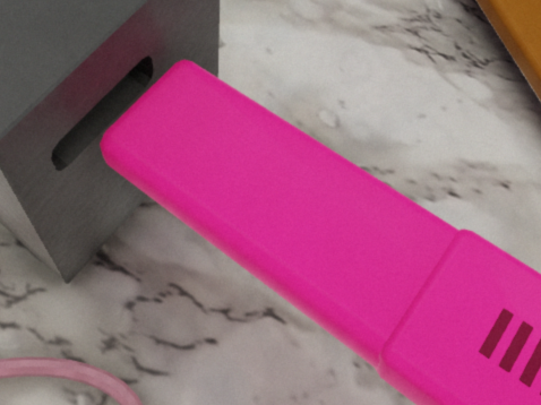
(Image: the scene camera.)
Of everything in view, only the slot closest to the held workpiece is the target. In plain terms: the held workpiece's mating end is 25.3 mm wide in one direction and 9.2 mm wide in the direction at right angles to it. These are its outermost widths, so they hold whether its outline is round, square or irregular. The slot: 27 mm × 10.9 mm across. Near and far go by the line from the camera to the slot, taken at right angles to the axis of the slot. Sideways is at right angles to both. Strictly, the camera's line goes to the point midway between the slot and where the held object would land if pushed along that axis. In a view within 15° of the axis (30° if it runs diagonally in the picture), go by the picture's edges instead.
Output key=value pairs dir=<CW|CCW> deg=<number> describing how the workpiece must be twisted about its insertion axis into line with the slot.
dir=CCW deg=4
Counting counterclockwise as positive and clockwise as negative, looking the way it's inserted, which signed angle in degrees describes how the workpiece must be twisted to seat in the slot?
4°
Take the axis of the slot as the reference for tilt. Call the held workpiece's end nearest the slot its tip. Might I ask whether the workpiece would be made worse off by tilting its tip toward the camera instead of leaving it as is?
No
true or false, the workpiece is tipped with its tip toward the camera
false
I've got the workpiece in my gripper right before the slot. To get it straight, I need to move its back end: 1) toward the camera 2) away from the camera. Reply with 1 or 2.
2
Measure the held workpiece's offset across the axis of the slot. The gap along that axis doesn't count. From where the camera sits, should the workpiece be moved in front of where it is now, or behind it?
in front
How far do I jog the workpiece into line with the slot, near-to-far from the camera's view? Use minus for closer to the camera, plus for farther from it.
-3.3 mm
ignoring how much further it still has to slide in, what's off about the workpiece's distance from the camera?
it's too far
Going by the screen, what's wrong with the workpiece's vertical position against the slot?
It's high
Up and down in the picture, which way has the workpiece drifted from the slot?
Up
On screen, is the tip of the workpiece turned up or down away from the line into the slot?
down
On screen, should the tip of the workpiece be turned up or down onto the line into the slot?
up
